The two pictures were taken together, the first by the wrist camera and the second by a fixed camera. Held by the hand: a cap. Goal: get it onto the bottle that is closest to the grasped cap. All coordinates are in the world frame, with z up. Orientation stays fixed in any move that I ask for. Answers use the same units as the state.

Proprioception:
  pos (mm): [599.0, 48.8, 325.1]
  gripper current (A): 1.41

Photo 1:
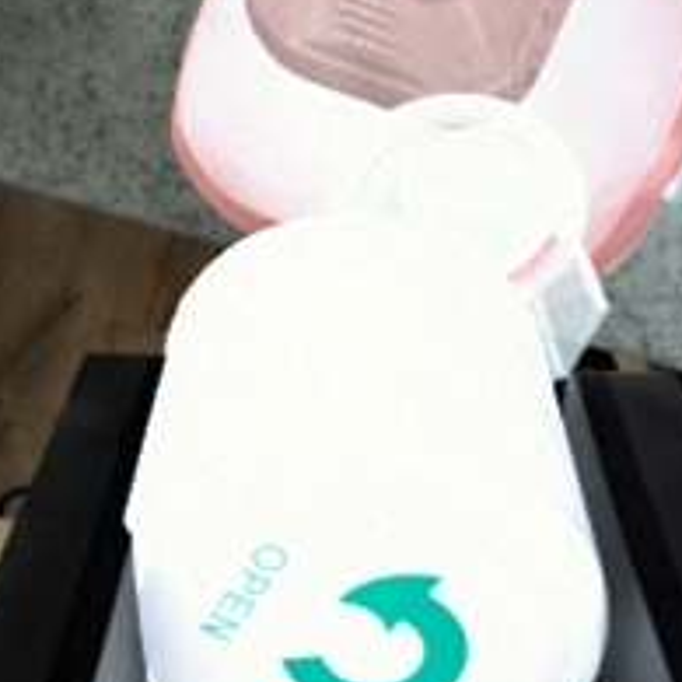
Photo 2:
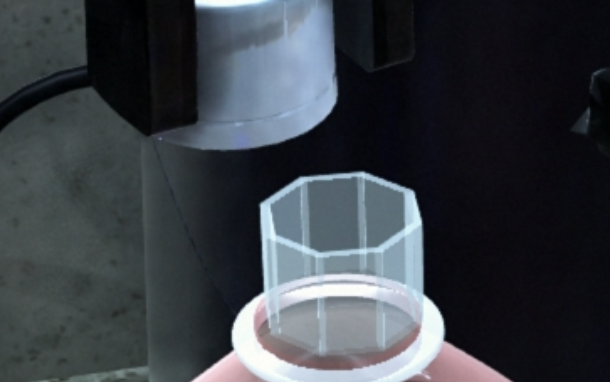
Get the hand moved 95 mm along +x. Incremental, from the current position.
[95.0, 0.0, 0.0]
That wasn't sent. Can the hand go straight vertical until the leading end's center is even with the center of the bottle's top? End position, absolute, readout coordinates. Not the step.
[599.0, 48.8, 304.7]
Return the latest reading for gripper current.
1.41 A
